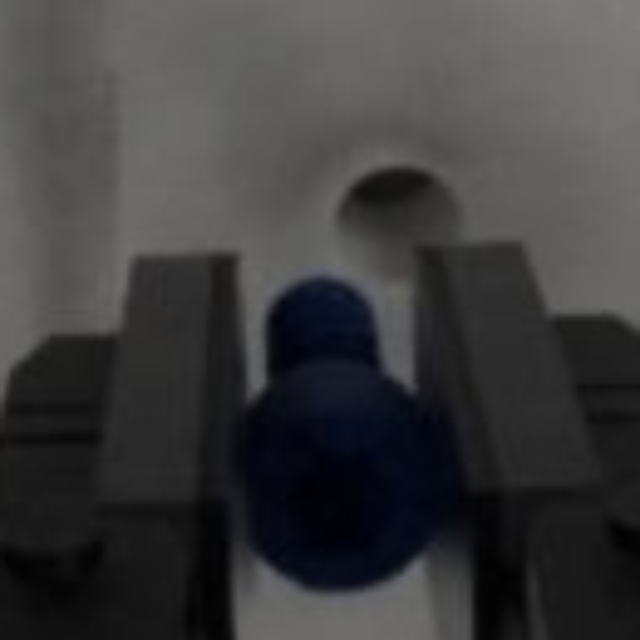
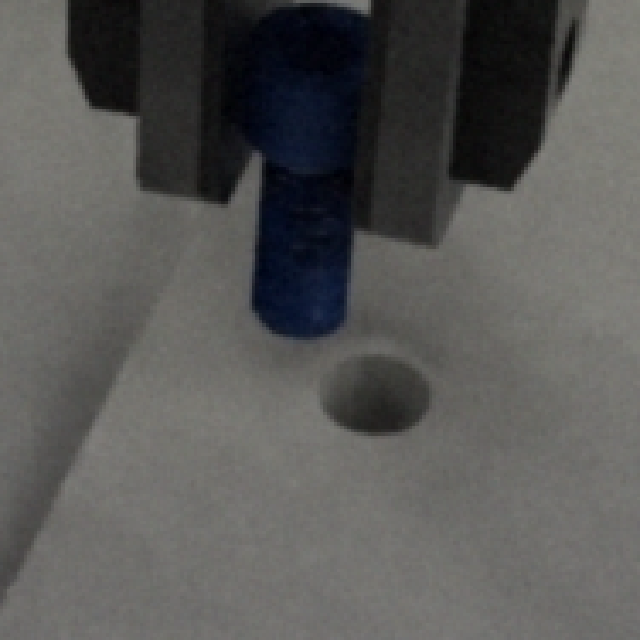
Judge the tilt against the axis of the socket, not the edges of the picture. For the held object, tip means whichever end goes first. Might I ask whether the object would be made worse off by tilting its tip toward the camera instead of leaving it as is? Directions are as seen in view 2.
Yes
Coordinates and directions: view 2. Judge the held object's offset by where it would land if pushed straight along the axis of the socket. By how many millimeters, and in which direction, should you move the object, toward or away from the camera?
1.3 mm away from the camera
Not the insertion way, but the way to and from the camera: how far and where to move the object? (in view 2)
1.3 mm farther from the camera
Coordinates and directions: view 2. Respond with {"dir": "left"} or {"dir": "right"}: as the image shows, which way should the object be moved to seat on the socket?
{"dir": "right"}
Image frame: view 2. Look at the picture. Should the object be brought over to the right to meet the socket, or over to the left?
right
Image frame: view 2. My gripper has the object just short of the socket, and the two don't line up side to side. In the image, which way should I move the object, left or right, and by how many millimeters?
Right, 6.7 mm
